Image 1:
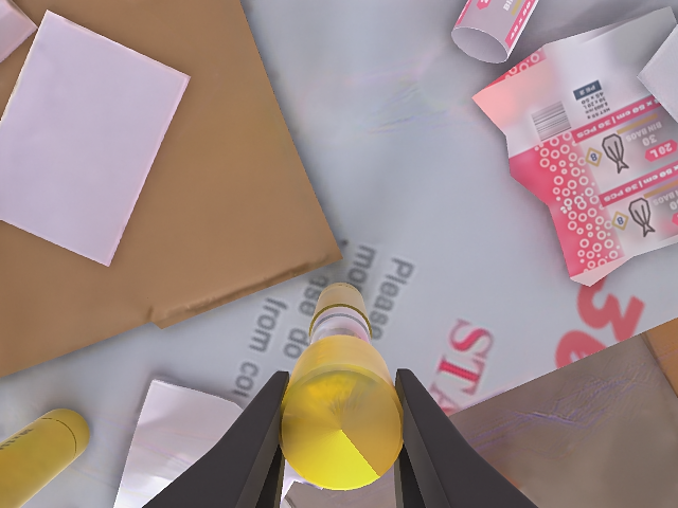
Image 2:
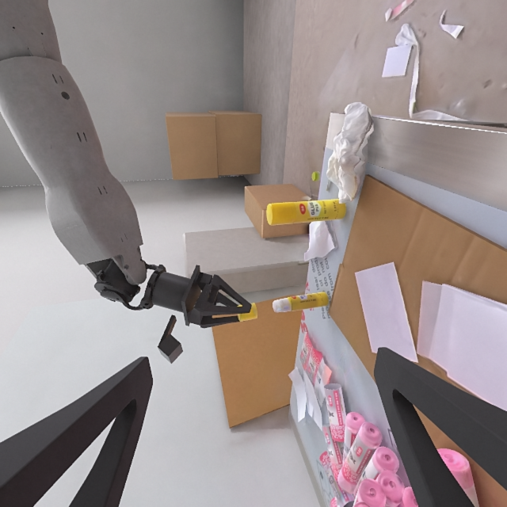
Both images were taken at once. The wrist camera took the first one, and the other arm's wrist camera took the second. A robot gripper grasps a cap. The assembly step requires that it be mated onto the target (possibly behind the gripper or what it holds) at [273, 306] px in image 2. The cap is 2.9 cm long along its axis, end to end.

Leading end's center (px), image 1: (340, 383)
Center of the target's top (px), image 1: (340, 355)
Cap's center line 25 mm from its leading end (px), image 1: (341, 421)
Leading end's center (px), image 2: (255, 310)
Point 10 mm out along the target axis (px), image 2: (267, 307)
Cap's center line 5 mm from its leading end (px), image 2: (252, 311)
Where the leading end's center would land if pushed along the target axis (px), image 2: (273, 307)
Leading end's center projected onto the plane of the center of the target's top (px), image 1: (341, 351)
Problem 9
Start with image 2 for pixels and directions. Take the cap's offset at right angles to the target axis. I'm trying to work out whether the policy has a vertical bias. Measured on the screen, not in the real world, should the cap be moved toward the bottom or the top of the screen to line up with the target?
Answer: Top
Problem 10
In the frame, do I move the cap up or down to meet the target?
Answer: up
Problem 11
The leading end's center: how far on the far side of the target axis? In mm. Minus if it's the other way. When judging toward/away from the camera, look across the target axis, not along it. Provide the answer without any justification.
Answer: -0.3
